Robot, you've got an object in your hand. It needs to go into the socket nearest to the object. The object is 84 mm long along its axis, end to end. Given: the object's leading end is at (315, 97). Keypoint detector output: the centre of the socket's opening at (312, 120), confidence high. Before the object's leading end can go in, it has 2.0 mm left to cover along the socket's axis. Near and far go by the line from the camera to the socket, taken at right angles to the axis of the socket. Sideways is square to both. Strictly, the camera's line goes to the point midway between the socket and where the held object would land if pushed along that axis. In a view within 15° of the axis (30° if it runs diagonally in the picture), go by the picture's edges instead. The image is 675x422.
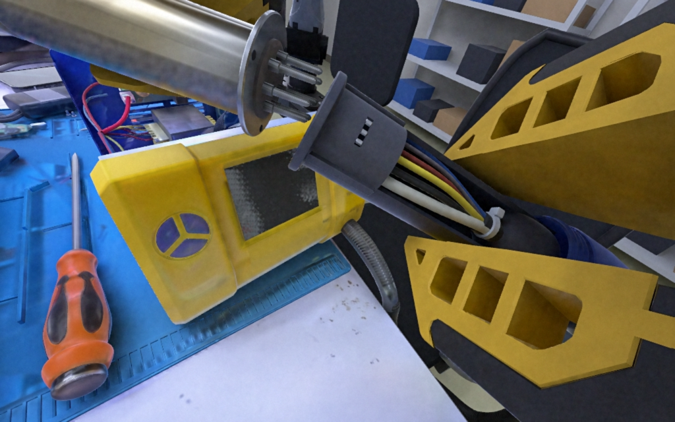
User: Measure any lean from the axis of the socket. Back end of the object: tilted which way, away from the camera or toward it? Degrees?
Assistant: Away from the camera, 7°
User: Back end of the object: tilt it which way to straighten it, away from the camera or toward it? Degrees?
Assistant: Toward the camera, 7°
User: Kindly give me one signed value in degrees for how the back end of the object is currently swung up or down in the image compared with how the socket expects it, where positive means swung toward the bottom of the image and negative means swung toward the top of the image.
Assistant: +12°
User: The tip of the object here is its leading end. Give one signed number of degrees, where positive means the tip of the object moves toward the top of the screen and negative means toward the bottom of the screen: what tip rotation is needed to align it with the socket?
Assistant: -12
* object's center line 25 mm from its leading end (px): (219, 63)
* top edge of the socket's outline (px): (330, 85)
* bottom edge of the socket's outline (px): (294, 153)
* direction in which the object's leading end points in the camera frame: [0.95, 0.32, 0.06]
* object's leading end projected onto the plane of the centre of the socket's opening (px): (322, 102)
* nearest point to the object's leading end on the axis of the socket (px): (305, 117)
